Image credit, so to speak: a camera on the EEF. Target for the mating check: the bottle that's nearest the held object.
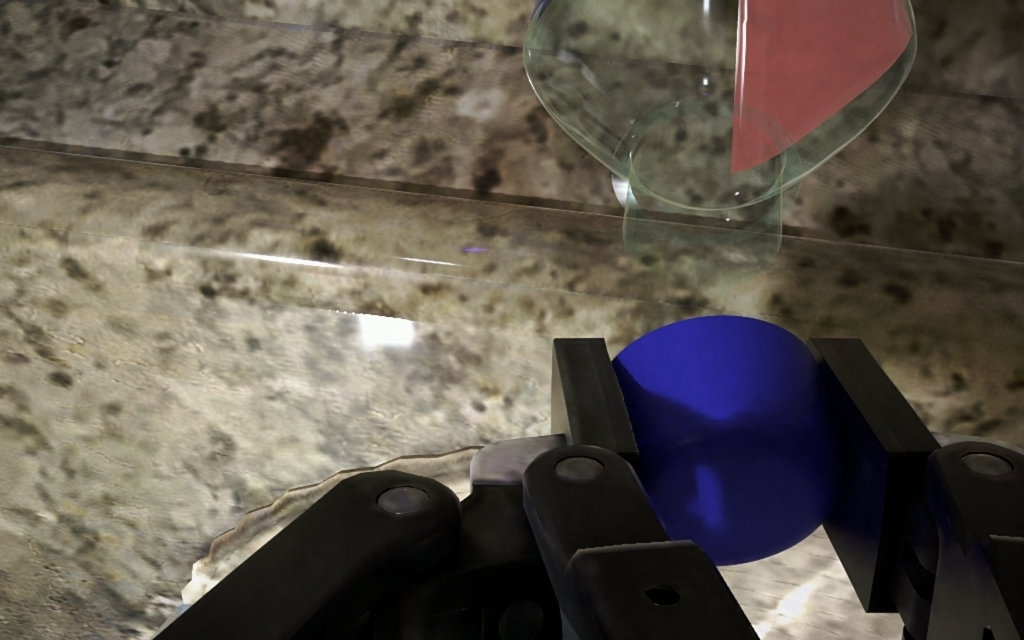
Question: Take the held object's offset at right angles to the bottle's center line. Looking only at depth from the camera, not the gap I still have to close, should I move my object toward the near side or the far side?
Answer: Toward the far side.
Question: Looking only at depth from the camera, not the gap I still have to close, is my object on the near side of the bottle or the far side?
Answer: It's on the near side.
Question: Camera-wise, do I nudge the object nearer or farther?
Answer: farther
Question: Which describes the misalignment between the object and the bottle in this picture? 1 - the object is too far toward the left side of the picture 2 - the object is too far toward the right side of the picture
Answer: 2
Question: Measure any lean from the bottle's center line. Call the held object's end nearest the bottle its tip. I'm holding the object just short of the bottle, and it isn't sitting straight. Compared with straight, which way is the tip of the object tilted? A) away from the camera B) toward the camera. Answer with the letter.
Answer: A
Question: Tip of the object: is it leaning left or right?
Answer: Left.
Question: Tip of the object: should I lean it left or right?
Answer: Right.
